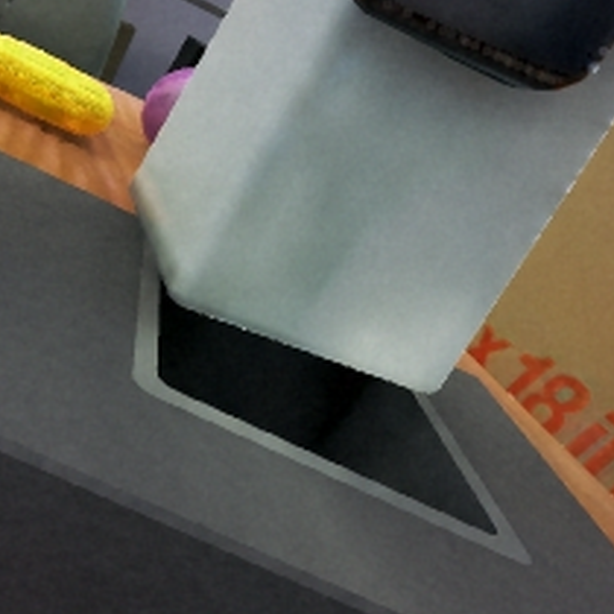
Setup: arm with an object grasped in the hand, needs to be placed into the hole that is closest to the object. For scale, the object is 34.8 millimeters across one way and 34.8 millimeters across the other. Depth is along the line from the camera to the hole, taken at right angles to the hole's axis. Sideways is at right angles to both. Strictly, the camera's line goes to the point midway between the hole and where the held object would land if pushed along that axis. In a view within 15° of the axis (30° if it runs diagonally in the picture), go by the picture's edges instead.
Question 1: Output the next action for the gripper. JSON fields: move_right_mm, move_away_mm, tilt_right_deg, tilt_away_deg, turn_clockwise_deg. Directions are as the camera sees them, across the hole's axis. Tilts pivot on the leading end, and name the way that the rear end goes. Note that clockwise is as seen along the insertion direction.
{"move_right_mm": 8.9, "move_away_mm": -11.0, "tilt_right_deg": 1, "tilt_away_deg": -1, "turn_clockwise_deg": 11}

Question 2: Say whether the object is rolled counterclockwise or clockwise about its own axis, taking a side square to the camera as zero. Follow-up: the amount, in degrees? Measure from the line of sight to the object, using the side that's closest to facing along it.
counterclockwise, 29.4 degrees

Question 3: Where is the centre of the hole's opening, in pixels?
(298, 363)

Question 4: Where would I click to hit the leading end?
(260, 283)

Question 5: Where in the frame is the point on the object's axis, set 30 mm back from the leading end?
(393, 63)

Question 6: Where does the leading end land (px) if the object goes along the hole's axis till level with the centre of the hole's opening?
(250, 297)
